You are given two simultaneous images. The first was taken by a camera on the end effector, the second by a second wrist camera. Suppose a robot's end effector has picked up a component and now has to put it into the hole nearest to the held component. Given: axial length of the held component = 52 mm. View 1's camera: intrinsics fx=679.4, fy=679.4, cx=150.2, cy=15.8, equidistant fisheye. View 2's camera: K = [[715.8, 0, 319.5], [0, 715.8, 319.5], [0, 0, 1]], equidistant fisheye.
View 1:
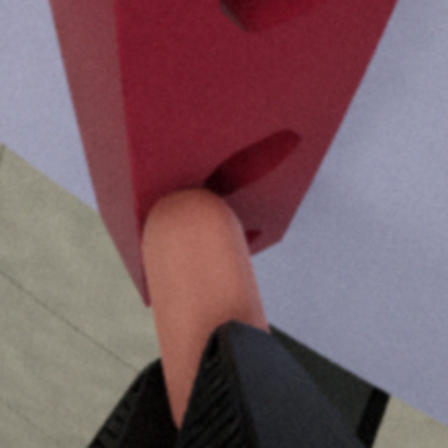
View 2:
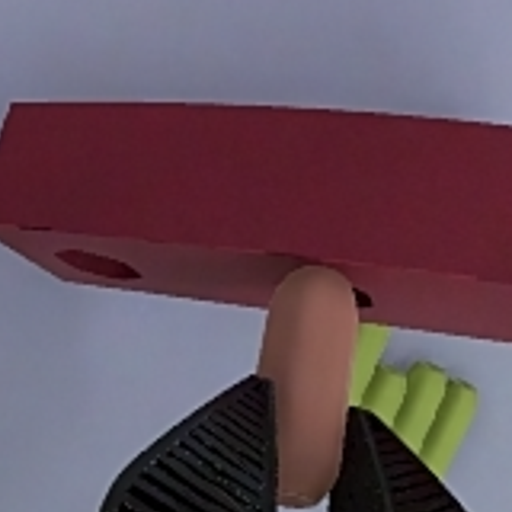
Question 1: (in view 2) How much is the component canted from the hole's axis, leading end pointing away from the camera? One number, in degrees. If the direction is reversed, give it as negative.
17

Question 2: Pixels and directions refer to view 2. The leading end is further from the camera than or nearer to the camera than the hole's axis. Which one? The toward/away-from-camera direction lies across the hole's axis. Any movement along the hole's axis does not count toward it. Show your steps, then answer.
View 2: leading end at (319, 281), hole at (323, 294)
View 1: leading end at (184, 202), hole at (250, 165)
Let g be the gap along the axis, d the offset away from view 2's camera, and s the offset to the right in view 2
s ≈ -1.6 mm
In view 2 it looks -2.8 mm out along the axis: 0.97 g + 0.26 d = -2.8
In view 1 it looks -15.7 mm across the axis (right is positive): 0.85 d + 0.53 s = -15.7
Solving: g = 1.8 mm, d = -17.5 mm
So: Nearer

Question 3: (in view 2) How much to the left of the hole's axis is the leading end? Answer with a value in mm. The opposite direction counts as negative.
1.6

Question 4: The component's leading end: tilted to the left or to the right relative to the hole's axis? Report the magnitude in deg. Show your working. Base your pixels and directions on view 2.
Leading end at (319, 281)
50 mm back along its center line: (286, 489)
If it were straight, that would be at (277, 496)
The difference has a component of 7.7 px to the right
At about 4.77 px/mm, that's 7.7 / 4.77 = 1.6 mm
Its rear end leans asin(1.6 / 50) = 2° that way, so its leading end points to the left
So: 2° left
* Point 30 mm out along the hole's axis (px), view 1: (321, 281)
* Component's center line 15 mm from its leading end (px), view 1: (198, 268)
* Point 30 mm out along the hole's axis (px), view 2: (301, 409)
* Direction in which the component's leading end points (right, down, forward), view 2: [0.13, -0.85, 0.50]
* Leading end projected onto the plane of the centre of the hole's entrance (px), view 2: (321, 273)
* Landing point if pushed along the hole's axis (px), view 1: (180, 195)
